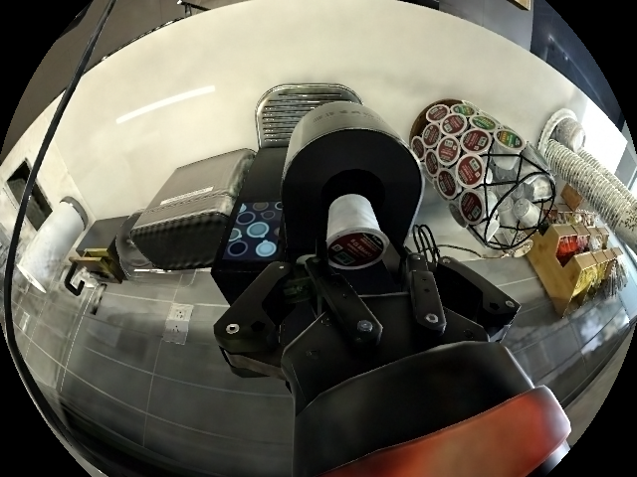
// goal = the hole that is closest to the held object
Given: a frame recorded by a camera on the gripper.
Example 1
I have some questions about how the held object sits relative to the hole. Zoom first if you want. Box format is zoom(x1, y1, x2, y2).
zoom(290, 130, 440, 280)
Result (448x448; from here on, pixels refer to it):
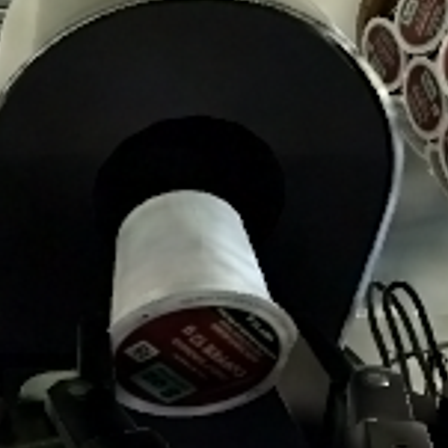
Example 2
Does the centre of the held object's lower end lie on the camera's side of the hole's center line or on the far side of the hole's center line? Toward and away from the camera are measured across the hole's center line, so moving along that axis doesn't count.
far side
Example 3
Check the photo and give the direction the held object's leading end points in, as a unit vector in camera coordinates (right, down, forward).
[0.00, -0.77, 0.64]
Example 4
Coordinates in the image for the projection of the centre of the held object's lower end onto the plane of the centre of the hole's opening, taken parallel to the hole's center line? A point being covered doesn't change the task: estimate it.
(178, 229)
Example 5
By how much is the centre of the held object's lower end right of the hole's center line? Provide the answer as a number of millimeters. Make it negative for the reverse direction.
-4.9
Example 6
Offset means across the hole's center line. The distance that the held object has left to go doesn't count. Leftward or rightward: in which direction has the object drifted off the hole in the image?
Leftward
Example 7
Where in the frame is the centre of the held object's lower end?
(179, 235)
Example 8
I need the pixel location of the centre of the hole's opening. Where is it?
(189, 201)
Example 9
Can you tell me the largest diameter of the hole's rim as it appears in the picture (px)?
196 px
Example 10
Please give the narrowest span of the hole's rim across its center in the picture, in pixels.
158 px
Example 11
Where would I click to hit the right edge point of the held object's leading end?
(240, 223)
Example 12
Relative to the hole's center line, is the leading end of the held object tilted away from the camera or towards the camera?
towards
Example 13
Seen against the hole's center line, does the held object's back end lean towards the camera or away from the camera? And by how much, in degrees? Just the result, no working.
away, 3.8 degrees
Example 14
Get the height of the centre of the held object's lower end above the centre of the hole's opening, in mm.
2.7 mm
